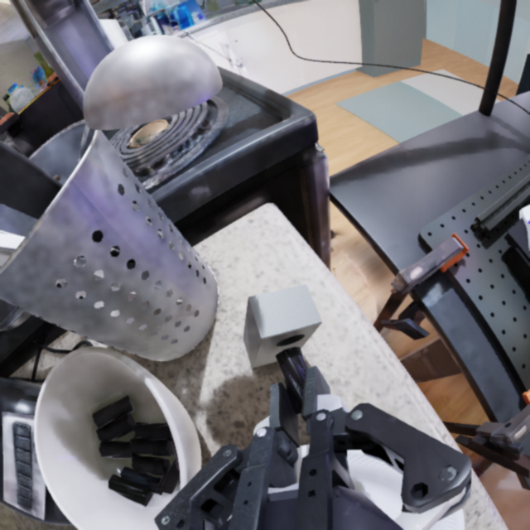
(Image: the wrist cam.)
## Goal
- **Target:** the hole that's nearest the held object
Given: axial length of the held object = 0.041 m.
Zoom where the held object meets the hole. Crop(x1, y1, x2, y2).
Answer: crop(230, 300, 330, 400)
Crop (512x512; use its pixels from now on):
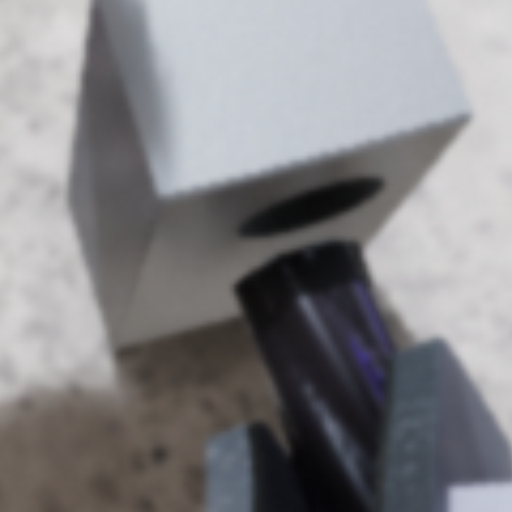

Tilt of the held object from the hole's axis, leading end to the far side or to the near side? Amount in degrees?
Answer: 0°

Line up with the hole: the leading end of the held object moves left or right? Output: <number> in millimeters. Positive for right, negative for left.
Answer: 3.9

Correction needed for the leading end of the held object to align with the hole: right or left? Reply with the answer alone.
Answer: Right

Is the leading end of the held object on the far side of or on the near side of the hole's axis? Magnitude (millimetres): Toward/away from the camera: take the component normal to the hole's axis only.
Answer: Hard to tell from this view: probably between 2.0 mm to the near side and 8.0 mm to the far side. A closer look or another angle would help.

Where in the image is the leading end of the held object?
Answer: (294, 259)

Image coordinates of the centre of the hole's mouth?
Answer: (311, 208)

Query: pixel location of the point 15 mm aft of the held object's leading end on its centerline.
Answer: (334, 372)

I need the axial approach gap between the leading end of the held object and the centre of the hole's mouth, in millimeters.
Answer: 4.3

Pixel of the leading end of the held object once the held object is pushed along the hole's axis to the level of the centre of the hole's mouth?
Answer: (283, 228)
